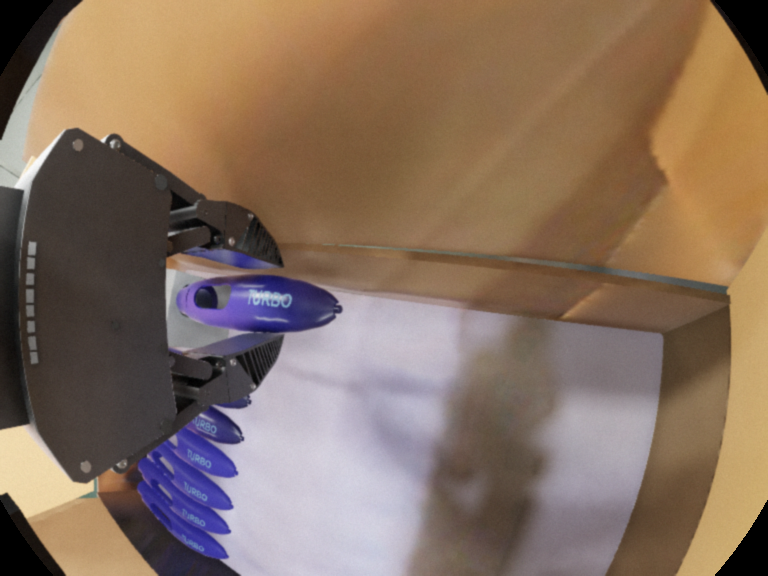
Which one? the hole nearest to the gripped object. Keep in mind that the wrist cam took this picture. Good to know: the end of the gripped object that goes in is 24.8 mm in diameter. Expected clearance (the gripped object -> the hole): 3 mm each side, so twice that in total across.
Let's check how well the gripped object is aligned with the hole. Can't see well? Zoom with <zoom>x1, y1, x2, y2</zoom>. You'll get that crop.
<zoom>170, 250, 280, 360</zoom>
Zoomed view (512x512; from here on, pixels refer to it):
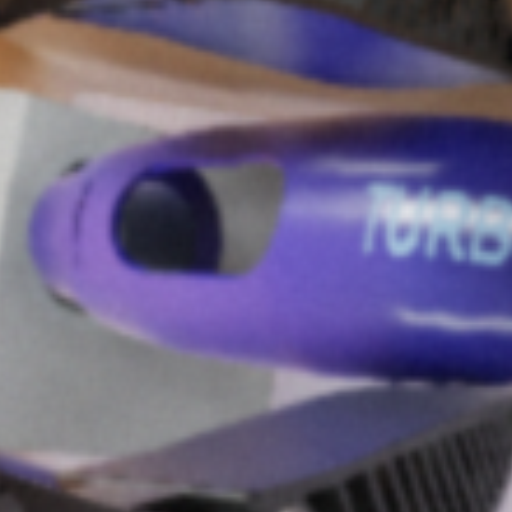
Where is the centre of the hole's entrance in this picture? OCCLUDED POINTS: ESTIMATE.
(97, 236)
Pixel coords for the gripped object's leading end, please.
(80, 236)
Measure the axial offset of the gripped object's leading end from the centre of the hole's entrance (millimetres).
2.2 mm
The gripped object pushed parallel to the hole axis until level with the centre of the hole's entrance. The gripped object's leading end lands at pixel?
(74, 234)
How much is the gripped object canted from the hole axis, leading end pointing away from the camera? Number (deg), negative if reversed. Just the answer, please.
6
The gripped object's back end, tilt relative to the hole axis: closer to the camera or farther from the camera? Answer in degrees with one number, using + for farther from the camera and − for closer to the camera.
-6
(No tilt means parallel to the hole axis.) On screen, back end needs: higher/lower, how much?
Lower, 5°
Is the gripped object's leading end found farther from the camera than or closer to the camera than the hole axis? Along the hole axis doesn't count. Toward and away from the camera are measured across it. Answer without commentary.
Closer
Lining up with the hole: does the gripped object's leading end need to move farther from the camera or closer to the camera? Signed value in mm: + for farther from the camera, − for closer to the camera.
5.6
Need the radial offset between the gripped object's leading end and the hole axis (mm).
5.6 mm
